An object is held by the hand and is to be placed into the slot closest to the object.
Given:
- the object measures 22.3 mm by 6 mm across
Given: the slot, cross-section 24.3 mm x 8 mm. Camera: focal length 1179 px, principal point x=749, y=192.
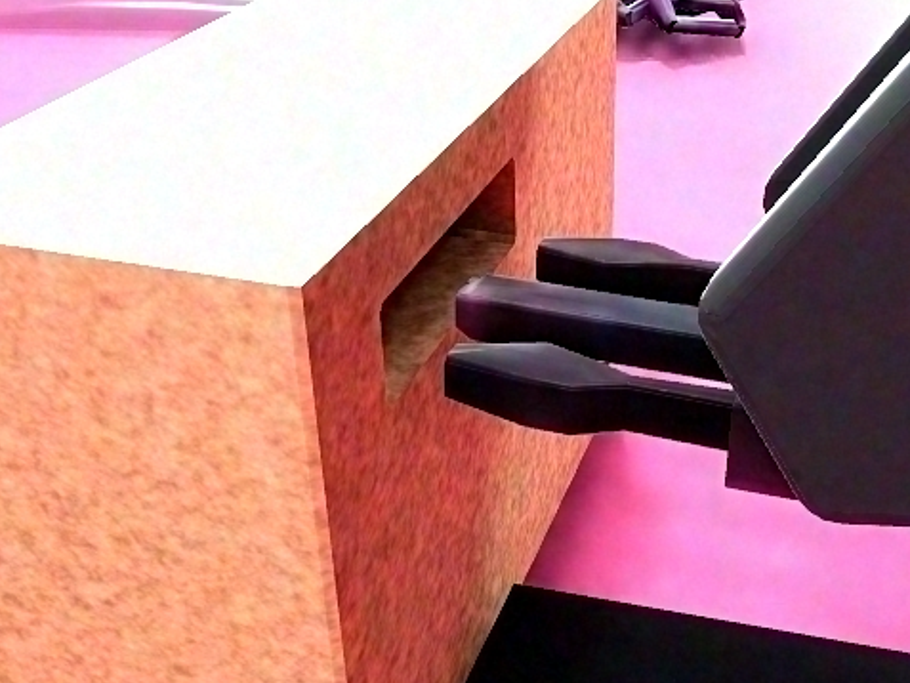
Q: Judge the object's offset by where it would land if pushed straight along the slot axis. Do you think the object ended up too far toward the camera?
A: Yes
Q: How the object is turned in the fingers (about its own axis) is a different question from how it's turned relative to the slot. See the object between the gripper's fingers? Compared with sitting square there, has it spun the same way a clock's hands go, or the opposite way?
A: It has spun the opposite way to a clock's hands, by 6.2°.
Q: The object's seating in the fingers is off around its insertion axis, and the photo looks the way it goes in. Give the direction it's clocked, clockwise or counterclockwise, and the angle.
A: counterclockwise, 6.2°
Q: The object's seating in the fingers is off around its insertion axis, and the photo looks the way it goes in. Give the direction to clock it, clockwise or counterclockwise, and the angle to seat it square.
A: clockwise, 6.2°
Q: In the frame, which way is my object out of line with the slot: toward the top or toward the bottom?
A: bottom
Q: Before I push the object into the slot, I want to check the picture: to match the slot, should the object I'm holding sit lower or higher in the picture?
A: higher
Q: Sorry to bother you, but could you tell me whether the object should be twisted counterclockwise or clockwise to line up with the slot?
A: Counterclockwise
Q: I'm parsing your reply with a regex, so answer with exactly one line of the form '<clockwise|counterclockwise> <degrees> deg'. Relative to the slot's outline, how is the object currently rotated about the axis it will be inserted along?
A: clockwise 3.3 deg
